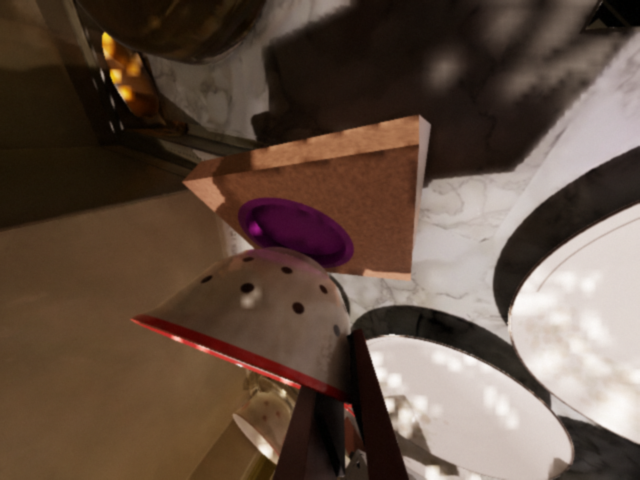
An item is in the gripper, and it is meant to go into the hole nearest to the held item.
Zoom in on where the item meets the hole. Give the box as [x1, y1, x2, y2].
[180, 130, 480, 430]
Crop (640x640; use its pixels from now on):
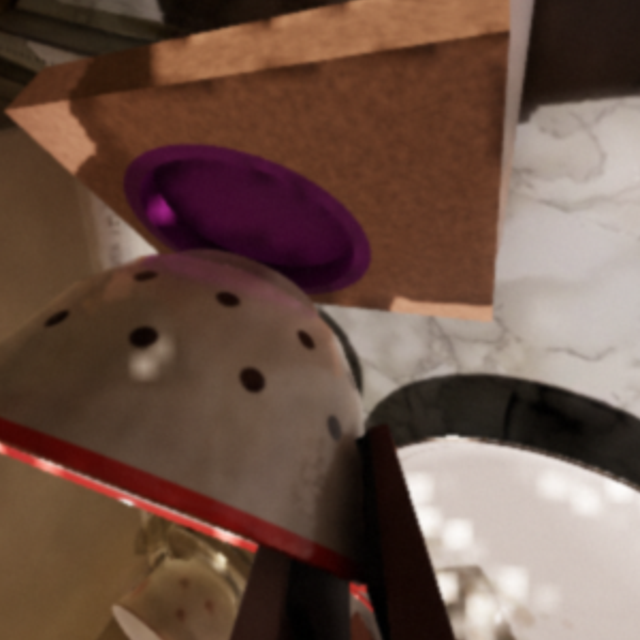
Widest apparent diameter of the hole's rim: 226 px
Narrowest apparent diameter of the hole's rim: 108 px
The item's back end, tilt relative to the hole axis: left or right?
Left
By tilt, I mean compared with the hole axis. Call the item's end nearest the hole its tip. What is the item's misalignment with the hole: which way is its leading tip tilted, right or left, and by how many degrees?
Right, 3.9 degrees
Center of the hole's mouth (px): (245, 236)
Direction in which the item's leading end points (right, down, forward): [0.29, -0.74, 0.61]
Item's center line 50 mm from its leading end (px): (168, 463)
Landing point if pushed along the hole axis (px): (260, 248)
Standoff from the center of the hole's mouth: 21.2 mm
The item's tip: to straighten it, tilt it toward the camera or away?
Toward, by 6.8°.
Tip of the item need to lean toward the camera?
Yes
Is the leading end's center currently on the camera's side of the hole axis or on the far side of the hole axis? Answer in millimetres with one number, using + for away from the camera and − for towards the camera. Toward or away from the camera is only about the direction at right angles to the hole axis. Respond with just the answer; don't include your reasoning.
4.8
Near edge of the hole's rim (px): (266, 173)
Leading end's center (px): (241, 301)
